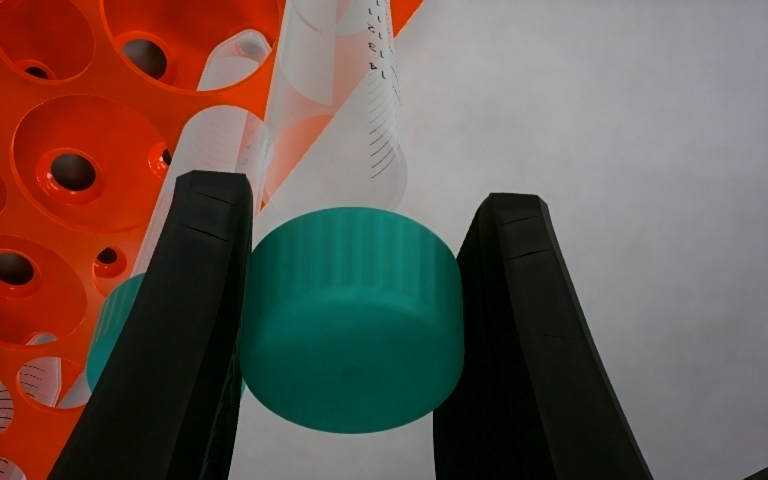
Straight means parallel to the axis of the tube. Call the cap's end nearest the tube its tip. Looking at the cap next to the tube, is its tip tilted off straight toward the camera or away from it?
Its tip is tilted off toward the camera.
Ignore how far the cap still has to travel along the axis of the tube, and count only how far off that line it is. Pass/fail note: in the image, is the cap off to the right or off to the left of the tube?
Off to the right
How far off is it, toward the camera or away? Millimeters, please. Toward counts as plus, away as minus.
-2.9 mm
